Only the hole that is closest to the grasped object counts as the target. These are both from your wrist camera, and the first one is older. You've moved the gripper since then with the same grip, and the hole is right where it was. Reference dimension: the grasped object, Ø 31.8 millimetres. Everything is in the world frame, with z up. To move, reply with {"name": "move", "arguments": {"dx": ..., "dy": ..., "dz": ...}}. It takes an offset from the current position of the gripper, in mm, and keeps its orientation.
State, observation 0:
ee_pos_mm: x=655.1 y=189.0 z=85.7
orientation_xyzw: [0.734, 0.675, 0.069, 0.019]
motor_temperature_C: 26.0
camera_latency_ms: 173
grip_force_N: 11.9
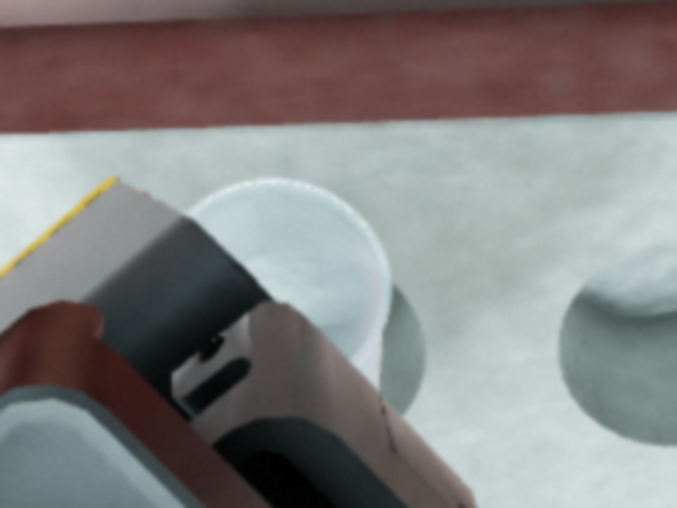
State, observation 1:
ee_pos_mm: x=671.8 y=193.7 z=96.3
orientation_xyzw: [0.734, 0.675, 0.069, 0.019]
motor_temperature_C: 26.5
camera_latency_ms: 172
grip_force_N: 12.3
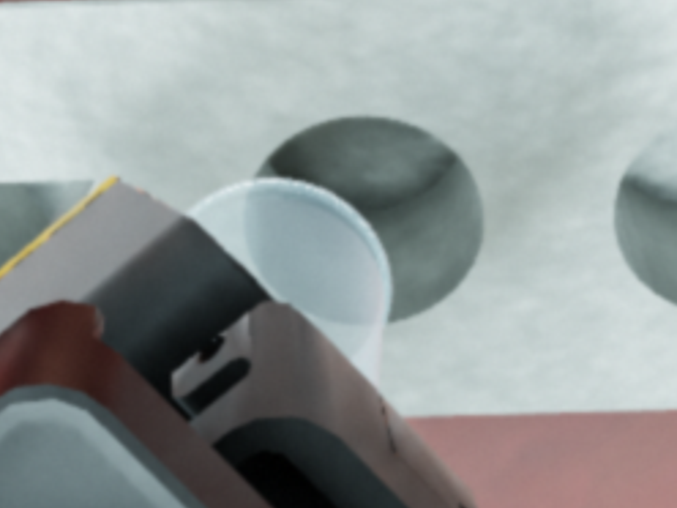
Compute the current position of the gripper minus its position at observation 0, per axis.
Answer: x=16.7 y=4.7 z=10.6

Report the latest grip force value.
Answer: 12.3 N

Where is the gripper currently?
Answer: x=671.8 y=193.7 z=96.3

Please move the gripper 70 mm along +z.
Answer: {"name": "move", "arguments": {"dx": 0.0, "dy": 0.0, "dz": 70.0}}
